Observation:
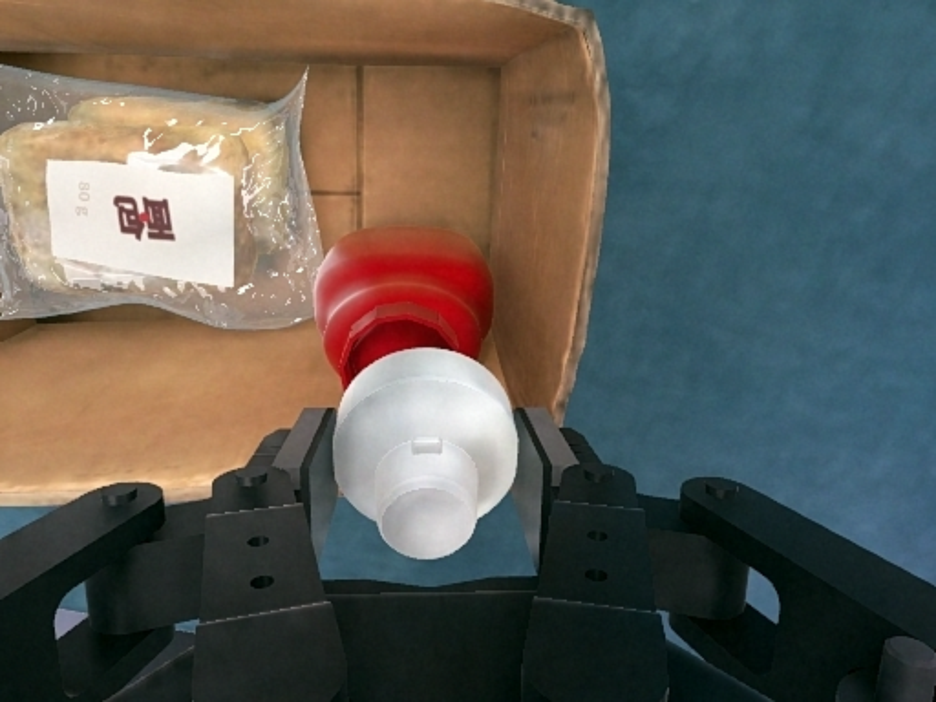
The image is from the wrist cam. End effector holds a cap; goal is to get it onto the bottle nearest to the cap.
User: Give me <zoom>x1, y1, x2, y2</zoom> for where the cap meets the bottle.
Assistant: <zoom>300, 270, 650, 620</zoom>
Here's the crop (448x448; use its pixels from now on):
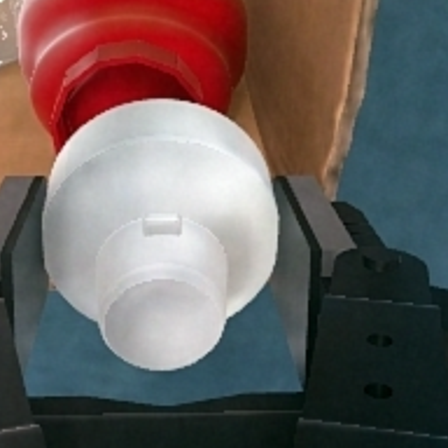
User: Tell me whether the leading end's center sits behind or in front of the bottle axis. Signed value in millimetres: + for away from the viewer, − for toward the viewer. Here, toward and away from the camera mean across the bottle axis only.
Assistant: -0.6
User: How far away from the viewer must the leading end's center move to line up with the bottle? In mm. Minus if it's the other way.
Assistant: 0.6
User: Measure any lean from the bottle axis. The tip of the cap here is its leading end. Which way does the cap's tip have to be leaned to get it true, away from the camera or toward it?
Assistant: Away
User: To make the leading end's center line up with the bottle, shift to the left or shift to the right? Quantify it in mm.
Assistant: left, 6.2 mm
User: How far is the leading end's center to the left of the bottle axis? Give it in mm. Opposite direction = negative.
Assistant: -6.2
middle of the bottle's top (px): (130, 132)
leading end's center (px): (160, 197)
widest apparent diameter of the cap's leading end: 222 px
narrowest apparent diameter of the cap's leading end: 188 px
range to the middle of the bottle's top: 19.6 cm
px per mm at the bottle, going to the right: 4.5
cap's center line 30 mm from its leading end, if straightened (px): (163, 282)
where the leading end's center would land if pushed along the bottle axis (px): (158, 129)
